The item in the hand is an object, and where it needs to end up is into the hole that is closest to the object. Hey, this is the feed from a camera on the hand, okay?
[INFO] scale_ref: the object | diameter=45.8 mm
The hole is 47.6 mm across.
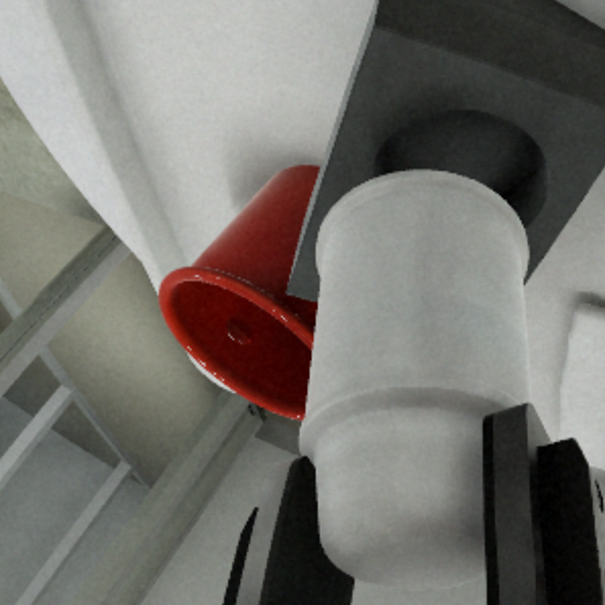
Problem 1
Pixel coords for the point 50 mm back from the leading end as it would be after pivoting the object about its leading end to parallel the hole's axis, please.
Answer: (408,464)
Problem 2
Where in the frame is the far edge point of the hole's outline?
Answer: (457,250)
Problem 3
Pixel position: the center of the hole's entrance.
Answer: (460,185)
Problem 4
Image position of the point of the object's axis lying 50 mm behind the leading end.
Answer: (417,458)
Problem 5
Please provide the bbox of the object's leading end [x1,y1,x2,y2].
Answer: [317, 168, 527, 326]
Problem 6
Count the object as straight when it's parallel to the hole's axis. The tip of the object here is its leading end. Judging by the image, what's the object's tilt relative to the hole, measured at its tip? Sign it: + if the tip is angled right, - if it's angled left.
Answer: -2°
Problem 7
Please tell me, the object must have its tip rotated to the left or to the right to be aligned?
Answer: To the right.
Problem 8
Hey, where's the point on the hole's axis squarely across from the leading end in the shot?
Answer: (461,284)
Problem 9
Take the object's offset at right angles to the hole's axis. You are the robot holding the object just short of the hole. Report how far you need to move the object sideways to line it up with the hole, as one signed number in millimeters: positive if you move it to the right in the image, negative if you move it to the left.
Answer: +8.8 mm
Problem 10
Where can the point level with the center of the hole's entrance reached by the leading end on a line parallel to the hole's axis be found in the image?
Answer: (426,158)
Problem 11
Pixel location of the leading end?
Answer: (422,256)
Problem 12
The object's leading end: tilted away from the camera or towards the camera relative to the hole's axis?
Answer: away
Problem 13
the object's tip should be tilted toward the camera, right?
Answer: yes
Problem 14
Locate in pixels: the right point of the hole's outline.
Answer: (548,188)
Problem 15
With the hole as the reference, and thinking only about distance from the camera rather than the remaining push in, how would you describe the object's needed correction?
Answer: Further from the camera
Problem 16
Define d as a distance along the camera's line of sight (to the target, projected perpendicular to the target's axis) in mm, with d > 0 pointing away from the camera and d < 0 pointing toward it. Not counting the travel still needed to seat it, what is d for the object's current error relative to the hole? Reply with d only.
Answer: -8.7
